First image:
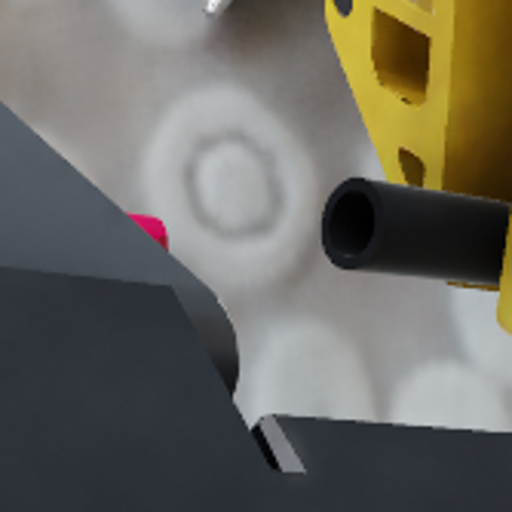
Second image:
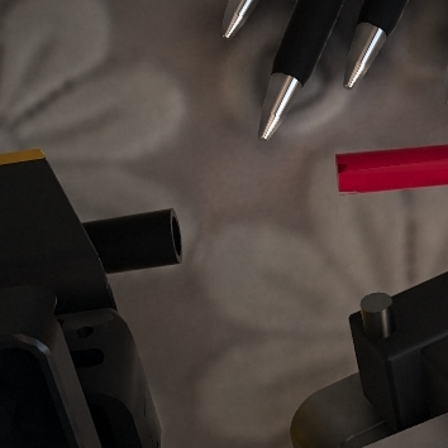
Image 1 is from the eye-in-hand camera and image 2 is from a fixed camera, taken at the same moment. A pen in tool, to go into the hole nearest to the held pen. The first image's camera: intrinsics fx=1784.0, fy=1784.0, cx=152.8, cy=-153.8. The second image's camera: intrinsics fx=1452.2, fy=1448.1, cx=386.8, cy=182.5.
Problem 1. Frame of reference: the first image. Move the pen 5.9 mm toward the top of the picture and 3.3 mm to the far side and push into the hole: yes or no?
No. Tilt the pen's tail end 6° to the near side, pivoting on its leading end. Then make that move, and guide it straight in.
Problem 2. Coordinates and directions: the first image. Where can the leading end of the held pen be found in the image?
(149, 254)
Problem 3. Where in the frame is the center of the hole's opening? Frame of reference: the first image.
(351, 223)
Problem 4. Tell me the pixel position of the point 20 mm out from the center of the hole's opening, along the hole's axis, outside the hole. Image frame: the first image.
(214, 204)
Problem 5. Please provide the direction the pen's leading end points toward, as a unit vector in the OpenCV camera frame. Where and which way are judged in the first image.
[0.85, 0.21, 0.48]
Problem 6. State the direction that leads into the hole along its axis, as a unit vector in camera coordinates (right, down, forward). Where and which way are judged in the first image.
[0.80, 0.22, 0.56]
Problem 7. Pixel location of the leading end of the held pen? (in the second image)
(337, 174)
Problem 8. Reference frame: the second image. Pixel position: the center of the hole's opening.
(176, 236)
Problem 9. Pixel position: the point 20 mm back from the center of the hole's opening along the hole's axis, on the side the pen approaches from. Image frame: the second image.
(285, 219)
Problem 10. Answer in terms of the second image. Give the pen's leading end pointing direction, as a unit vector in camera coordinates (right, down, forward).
[-0.99, 0.09, -0.08]
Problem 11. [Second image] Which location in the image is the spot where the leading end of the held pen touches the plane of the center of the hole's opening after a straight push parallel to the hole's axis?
(171, 199)
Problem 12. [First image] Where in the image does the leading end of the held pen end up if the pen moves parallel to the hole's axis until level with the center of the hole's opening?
(366, 278)
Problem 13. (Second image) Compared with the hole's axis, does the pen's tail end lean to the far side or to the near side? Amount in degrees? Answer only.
far side, 5°
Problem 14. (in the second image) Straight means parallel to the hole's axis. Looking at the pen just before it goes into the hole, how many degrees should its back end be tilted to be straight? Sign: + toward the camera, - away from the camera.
+5°
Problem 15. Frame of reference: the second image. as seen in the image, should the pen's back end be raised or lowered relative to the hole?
it should be raised.
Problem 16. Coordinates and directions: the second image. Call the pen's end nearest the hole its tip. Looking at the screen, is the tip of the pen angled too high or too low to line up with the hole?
Too high
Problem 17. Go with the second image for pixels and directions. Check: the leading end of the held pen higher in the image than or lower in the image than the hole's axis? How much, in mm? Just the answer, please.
higher, 6.7 mm
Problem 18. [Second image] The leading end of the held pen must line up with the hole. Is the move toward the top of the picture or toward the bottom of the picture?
down
